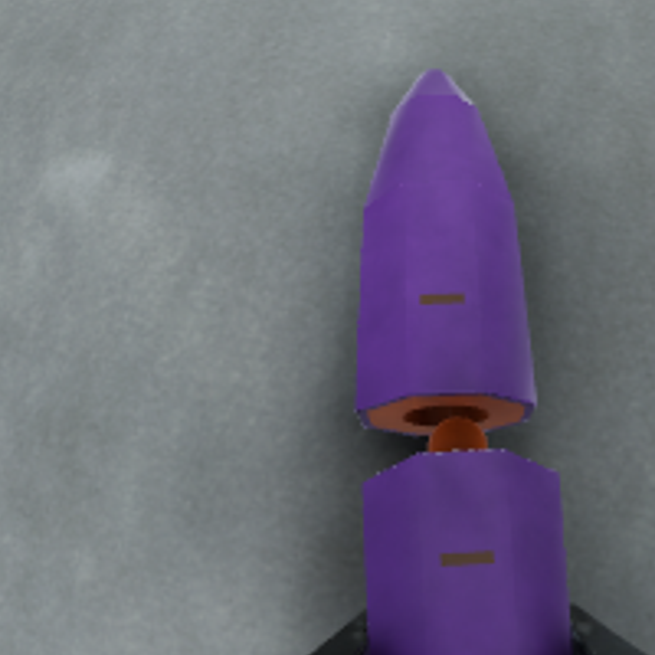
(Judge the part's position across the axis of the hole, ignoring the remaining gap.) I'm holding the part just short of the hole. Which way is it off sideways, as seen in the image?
Right.
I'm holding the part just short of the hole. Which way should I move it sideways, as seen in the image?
Left.
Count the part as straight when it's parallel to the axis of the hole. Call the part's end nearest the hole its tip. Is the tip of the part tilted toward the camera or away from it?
away
